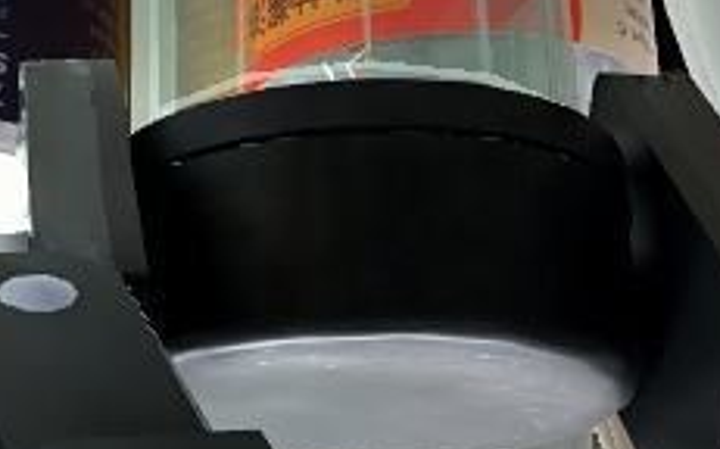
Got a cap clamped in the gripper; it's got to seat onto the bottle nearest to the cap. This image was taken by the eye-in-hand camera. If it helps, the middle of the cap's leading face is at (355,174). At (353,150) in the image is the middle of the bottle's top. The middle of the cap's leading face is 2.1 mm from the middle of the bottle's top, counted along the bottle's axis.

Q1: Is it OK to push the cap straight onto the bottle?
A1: Yes. It's lined up and straight, so slide it straight on.
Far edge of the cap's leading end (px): (359,259)
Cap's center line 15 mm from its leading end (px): (366,363)
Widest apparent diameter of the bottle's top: 450 px
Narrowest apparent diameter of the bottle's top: 161 px
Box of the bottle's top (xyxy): [132, 61, 582, 223]
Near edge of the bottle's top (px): (350,60)
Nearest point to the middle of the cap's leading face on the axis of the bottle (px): (354,175)
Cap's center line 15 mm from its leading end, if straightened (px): (363,364)
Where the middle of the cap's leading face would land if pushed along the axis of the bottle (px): (354,149)
